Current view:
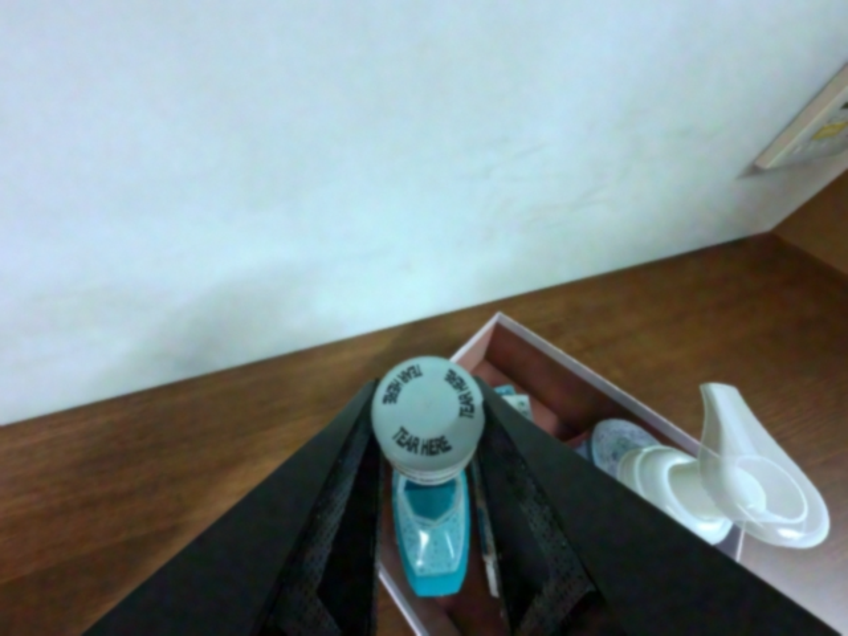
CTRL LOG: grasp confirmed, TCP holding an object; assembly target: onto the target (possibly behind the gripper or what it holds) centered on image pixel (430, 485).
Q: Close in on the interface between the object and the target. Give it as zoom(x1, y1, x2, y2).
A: zoom(300, 310, 550, 560)
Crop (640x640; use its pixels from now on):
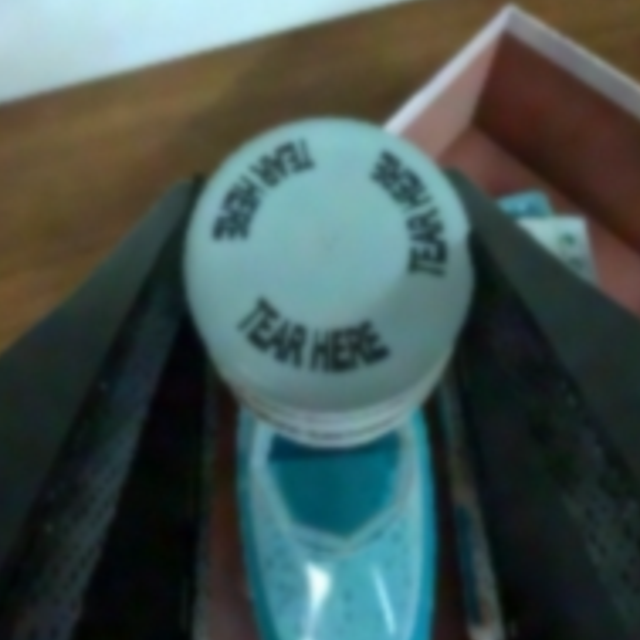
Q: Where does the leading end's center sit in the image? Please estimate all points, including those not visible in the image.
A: (330, 318)
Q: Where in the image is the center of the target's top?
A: (334, 448)
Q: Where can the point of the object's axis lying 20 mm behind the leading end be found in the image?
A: (329, 276)
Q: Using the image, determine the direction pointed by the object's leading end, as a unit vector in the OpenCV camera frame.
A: [0.02, 0.61, 0.80]
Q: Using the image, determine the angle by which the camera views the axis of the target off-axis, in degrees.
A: 3
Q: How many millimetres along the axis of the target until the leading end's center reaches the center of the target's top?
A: Hard to tell from nearly end-on: roughly 16 to 30 mm. A look from the side would settle it.
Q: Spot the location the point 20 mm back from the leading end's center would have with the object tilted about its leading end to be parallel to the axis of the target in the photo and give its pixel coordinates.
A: (330, 281)
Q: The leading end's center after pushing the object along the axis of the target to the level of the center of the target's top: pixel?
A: (330, 347)
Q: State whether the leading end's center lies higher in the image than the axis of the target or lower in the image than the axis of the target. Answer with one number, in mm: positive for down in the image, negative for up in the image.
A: -14.7
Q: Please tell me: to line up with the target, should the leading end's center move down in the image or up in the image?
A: Down
